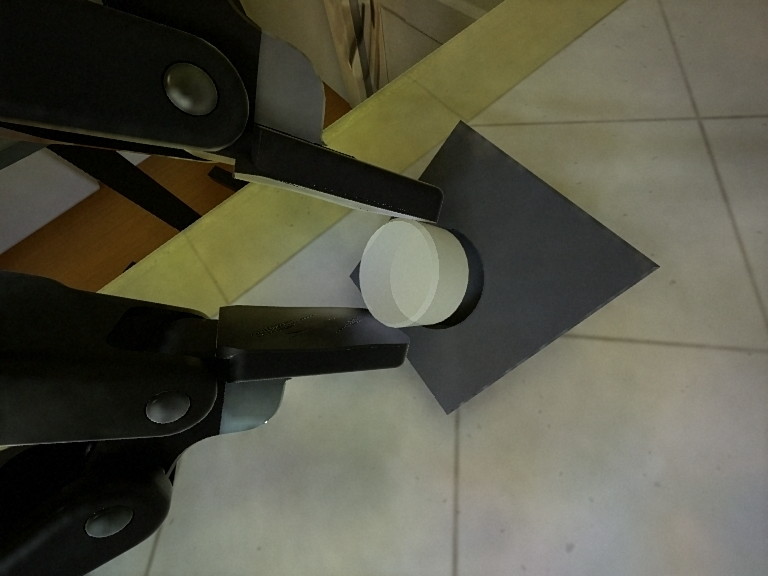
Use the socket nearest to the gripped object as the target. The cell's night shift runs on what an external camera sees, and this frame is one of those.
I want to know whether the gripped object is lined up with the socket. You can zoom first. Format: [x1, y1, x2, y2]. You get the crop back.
[370, 220, 550, 400]
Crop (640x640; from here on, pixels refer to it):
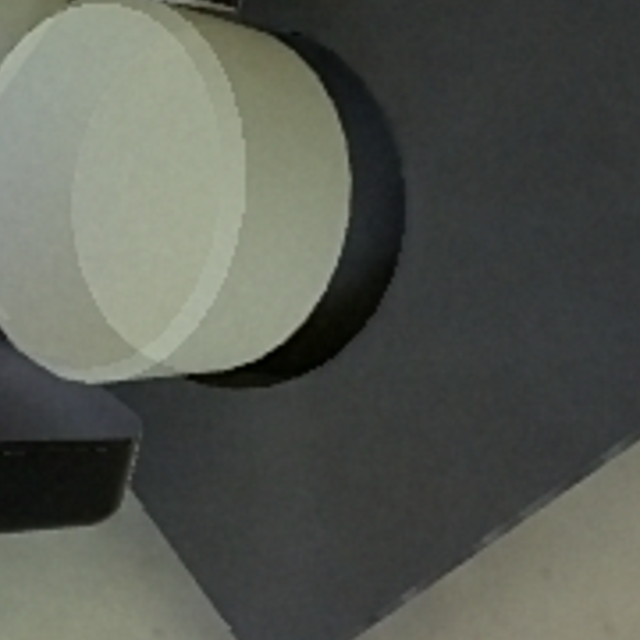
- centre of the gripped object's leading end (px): x=193, y=197
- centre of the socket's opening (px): x=221, y=206
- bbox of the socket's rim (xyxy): [74, 21, 405, 389]
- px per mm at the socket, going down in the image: 12.2
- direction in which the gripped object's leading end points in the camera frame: [0.73, 0.03, 0.69]
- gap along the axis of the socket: 5 mm
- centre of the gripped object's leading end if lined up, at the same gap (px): x=190, y=207
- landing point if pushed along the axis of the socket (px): x=223, y=197

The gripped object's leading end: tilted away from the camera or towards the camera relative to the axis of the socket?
towards

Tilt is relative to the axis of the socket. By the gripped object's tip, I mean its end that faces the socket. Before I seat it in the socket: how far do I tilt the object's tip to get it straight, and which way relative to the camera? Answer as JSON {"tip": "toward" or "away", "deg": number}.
{"tip": "away", "deg": 9}

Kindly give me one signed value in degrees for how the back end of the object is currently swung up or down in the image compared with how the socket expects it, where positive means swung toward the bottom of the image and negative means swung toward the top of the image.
-4°

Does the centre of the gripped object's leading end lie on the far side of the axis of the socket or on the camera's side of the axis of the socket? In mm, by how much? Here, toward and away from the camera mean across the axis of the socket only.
0 mm
